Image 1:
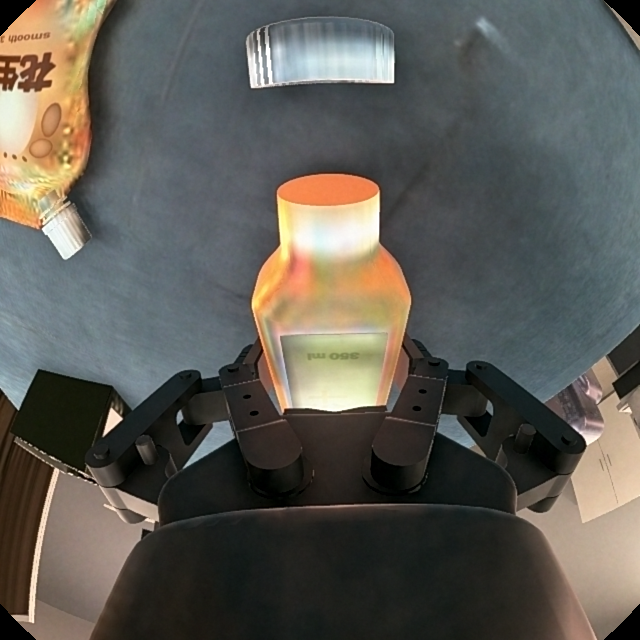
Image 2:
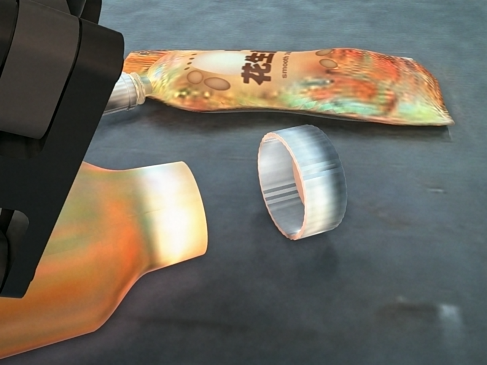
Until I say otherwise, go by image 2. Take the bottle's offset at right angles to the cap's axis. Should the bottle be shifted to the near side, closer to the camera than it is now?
No
